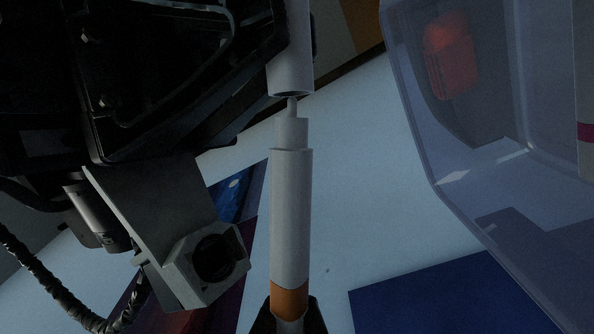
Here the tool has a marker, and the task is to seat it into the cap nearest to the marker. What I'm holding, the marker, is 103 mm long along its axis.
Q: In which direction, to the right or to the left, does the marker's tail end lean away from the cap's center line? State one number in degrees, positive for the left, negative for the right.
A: 6
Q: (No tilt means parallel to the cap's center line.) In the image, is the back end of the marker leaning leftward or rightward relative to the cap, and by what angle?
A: Leftward, 6°
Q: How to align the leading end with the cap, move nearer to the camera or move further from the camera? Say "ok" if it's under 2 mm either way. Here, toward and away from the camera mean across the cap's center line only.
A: ok
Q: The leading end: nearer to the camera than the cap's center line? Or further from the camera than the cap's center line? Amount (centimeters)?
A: Nearer, 0.03 cm
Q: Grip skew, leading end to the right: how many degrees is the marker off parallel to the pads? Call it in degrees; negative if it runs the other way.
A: 0
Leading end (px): x=292, y=96
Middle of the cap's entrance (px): x=291, y=93
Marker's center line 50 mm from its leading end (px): x=290, y=248
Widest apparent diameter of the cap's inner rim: 37 px
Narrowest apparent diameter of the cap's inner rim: 5 px
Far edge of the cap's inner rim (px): x=291, y=96
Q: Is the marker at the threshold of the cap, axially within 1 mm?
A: Yes
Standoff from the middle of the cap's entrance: 0.08 cm
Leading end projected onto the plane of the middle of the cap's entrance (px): x=292, y=93
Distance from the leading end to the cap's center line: 0.04 cm
